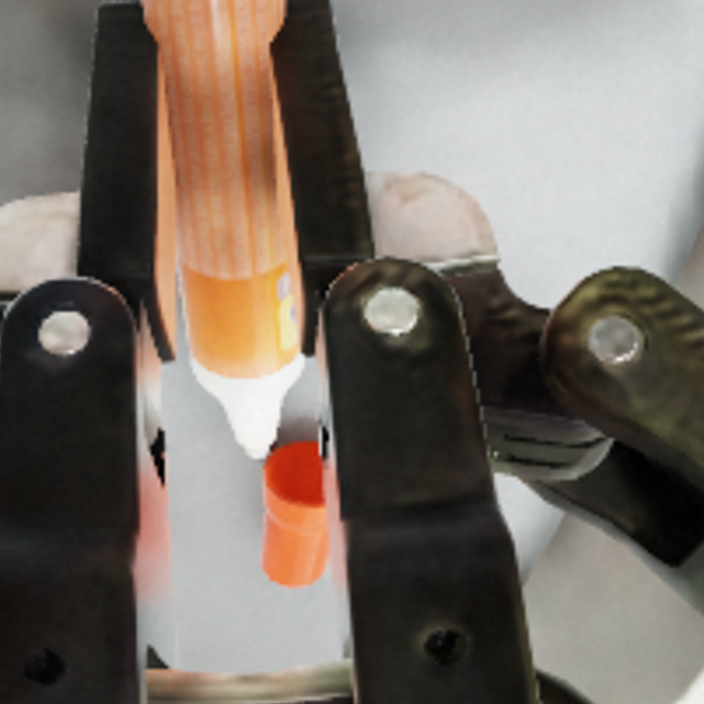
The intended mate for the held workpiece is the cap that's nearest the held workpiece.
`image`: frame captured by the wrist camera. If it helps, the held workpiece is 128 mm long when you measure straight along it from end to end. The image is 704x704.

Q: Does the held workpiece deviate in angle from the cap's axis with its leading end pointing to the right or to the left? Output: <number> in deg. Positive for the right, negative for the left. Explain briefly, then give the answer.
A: Leading end at [257, 452]
50 mm back along its center line: [235, 227]
If it were straight, that would be at [285, 210]
The difference has a component of 46.1 px to the left
At about 7.78 px/mm, that's 46.1 / 7.78 = 5.9 mm
Its back end leans asin(5.9 / 50) = 7° that way, so its leading end points to the right
=> 7

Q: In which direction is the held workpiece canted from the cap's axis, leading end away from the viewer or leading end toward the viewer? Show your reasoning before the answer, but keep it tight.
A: If it were straight, the held workpiece would be seen about 40° from end-on
It's seen about 36° from end-on
Its back end leans 40 - 36 = 4° toward the viewer, so its leading end points away from the viewer
=> away

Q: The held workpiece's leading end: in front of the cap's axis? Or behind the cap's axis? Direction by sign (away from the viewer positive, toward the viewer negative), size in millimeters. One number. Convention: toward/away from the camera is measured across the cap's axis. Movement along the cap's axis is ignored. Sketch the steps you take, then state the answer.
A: Leading end at [257, 452], cap at [309, 473]
Gap along the axis ≈ 1.7 mm
Pushed straight in, it lands at [257, 458]
Its miss has a component of 8.2 px away from the viewer
Scale that way ≈ 4.61 px/mm
Offset = 8.2 / 4.61 = 1.8 mm
=> 1.8

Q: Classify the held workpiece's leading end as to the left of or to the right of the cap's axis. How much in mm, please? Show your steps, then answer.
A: Leading end at [257, 452], cap at [309, 473]
Gap along the axis ≈ 1.7 mm
Pushed straight in, it lands at [257, 458]
Its miss has a component of 54.4 px to the left
Scale that way ≈ 6.43 px/mm
Offset = 54.4 / 6.43 = 8.5 mm
=> left, 8.5 mm

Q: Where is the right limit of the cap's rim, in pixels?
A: [350, 477]

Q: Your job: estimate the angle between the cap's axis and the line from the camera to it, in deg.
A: 39°

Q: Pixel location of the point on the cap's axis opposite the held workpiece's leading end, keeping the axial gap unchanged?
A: [310, 466]
